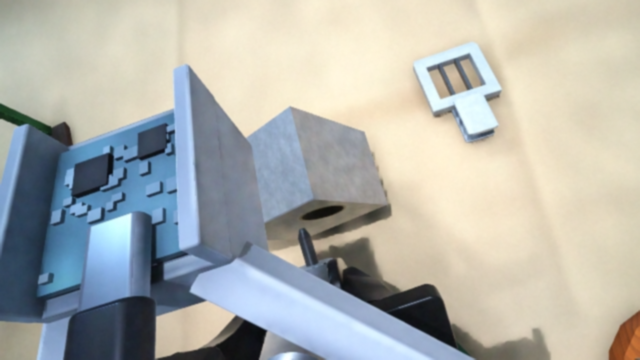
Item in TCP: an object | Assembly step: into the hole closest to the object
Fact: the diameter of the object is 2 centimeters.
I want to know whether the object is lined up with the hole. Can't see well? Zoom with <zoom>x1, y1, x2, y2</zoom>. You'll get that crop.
<zoom>200, 140, 370, 310</zoom>
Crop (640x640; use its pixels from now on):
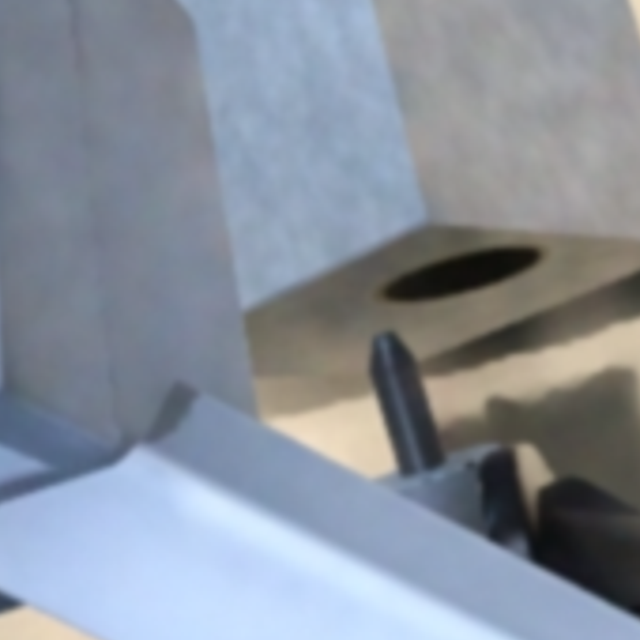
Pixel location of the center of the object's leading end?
(382, 333)
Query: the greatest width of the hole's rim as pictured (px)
163
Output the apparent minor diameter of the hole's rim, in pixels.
37
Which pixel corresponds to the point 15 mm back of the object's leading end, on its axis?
(418, 450)
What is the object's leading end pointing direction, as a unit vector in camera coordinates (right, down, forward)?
[-0.30, -0.95, 0.10]
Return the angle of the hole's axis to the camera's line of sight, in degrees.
77
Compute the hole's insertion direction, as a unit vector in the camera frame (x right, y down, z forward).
[-0.24, -0.92, 0.31]
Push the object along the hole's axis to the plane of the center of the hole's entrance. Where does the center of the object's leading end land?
(372, 289)
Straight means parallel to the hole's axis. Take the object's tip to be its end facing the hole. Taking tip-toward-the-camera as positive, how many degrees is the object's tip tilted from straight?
12 degrees
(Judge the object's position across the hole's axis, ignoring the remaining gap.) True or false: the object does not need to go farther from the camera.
False
